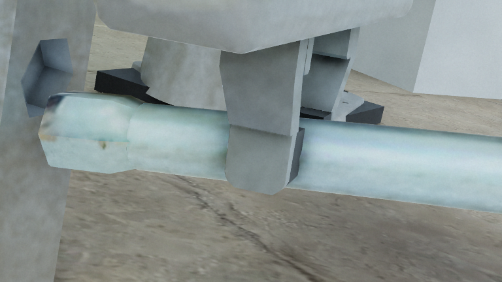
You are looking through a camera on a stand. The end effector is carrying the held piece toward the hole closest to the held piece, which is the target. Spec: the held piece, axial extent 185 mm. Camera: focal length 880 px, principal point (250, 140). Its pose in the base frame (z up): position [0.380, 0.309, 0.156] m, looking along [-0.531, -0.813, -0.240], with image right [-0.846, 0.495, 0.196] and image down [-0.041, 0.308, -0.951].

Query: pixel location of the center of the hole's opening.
(48, 77)
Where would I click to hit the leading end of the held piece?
(59, 127)
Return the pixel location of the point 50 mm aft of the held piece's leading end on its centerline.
(199, 143)
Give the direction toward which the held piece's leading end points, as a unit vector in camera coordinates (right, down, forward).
[-0.94, -0.10, 0.31]
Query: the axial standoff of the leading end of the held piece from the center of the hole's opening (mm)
15.7 mm
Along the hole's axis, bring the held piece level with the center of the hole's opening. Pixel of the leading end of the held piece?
(20, 115)
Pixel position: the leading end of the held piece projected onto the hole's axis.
(86, 88)
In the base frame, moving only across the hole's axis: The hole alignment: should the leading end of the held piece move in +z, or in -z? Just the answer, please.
+z
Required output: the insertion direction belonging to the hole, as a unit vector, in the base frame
[0.60, -0.80, 0.00]
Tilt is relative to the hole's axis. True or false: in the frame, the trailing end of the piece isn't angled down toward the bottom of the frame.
True
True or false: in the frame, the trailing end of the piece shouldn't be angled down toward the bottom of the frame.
False
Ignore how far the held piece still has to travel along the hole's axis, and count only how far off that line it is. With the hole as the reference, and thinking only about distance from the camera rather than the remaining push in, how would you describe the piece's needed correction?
Further from the camera
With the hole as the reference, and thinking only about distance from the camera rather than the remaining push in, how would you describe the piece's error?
Closer to the camera than the target
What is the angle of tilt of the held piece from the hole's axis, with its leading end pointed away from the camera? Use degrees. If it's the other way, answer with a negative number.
-1
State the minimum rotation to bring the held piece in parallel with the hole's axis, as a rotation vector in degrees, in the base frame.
[-7, -6, -3]
